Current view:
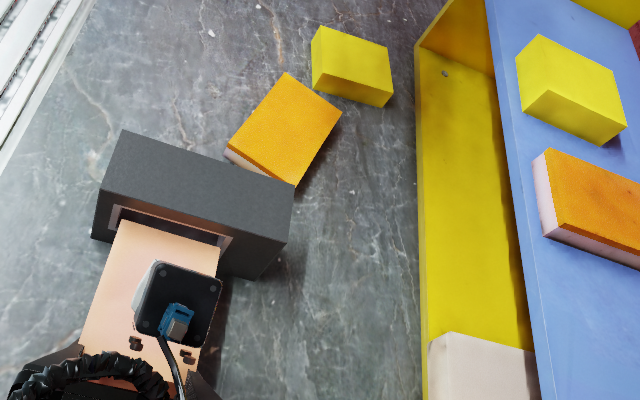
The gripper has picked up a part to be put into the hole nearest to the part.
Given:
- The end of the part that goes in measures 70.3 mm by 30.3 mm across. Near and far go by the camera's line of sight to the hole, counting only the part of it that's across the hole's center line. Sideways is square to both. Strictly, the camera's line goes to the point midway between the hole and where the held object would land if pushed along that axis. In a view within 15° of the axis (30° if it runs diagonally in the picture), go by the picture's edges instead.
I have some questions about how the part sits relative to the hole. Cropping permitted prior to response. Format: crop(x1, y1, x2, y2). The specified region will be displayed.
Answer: crop(20, 130, 290, 400)
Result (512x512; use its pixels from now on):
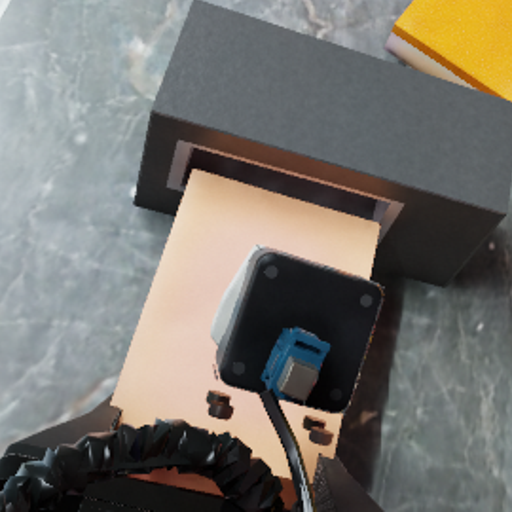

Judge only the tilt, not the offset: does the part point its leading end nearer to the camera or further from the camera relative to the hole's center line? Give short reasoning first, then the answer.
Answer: If it were straight, the part would be seen about 63° from end-on
It's seen about 59° from end-on
Its rear end leans 63 - 59 = 4° nearer to the camera, so its leading end points further from the camera
Final answer: Further

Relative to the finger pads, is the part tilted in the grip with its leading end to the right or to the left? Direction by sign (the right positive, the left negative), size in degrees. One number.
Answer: -1

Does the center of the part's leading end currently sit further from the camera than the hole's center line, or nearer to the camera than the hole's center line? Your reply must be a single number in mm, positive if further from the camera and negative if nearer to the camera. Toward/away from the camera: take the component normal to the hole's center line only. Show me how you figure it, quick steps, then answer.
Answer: Leading end at (280,215), hole at (284,195)
Gap along the axis ≈ 3.4 mm
Pushed straight in, it lands at (282,208)
Its miss has a component of 12.7 px further from the camera
Scale that way ≈ 1.27 px/mm
Offset = 12.7 / 1.27 = 10.0 mm
Final answer: +10.0

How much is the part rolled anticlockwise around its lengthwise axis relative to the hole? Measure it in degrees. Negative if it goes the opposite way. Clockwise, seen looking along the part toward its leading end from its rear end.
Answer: 0

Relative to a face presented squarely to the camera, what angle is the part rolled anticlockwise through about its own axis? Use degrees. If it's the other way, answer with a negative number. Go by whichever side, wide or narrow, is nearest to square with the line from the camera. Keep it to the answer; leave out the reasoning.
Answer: -4

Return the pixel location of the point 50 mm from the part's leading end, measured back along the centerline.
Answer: (247,335)

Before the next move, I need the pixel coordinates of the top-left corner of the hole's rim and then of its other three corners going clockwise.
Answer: (190,145), (391,203), (368,239), (179,188)

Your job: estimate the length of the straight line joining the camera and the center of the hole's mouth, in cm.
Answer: 40.5 cm

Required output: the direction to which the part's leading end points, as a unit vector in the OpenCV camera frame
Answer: [0.06, -0.78, 0.62]

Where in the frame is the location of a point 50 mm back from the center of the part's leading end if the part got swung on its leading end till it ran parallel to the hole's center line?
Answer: (246,339)

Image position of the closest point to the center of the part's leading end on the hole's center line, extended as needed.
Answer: (282,203)
